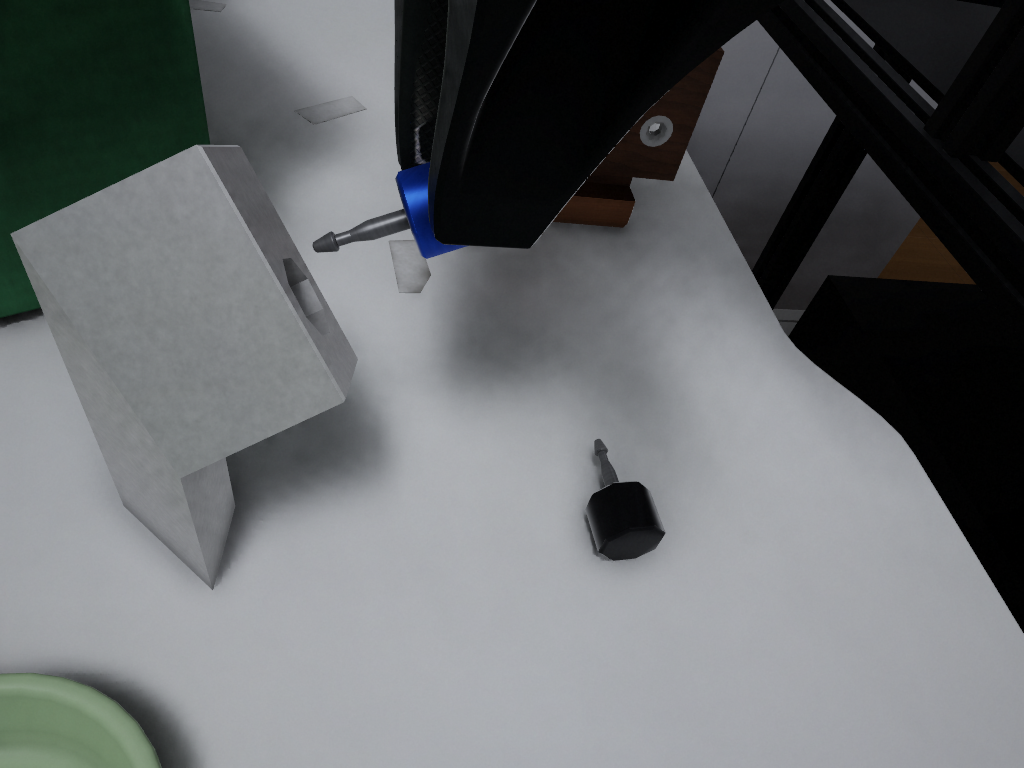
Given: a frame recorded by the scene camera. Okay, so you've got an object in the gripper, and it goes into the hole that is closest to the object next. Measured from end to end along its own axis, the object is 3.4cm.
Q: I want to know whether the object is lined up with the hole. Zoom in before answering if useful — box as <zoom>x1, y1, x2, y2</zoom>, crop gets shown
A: <zoom>250, 110, 560, 420</zoom>
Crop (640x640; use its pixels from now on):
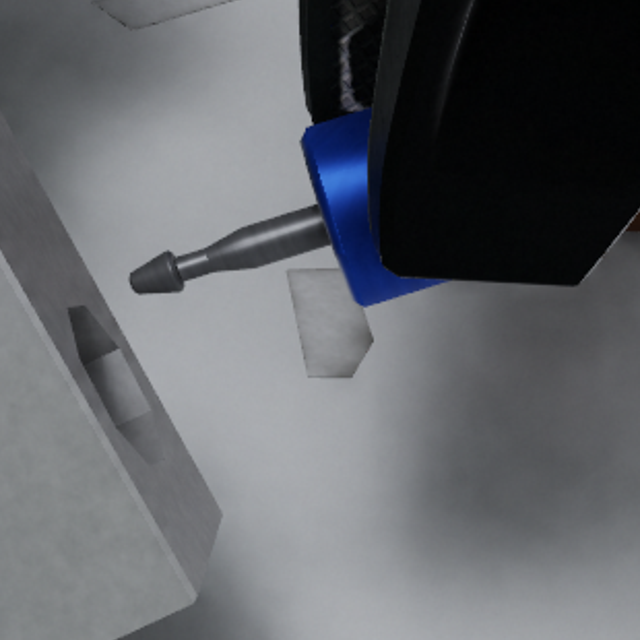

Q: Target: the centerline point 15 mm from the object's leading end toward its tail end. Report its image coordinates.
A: (282,237)

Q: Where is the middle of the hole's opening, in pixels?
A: (117,385)

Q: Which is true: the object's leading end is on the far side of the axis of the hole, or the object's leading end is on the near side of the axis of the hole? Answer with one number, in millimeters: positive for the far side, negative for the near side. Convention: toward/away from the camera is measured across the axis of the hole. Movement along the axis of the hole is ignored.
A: 3.0

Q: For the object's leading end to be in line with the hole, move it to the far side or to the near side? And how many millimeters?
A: 3.0 mm to the near side

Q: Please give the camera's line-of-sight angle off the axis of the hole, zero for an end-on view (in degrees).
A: 77

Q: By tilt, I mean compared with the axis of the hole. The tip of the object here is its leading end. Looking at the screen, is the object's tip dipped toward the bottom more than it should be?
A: No

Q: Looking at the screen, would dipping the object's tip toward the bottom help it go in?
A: Yes

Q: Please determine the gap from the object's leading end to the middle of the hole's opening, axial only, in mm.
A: 5.0

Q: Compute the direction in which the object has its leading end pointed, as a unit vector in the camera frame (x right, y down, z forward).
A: [-0.95, 0.30, -0.02]

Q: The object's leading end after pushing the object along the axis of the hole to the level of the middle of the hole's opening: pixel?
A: (83,307)

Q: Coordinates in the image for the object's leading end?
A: (131,284)
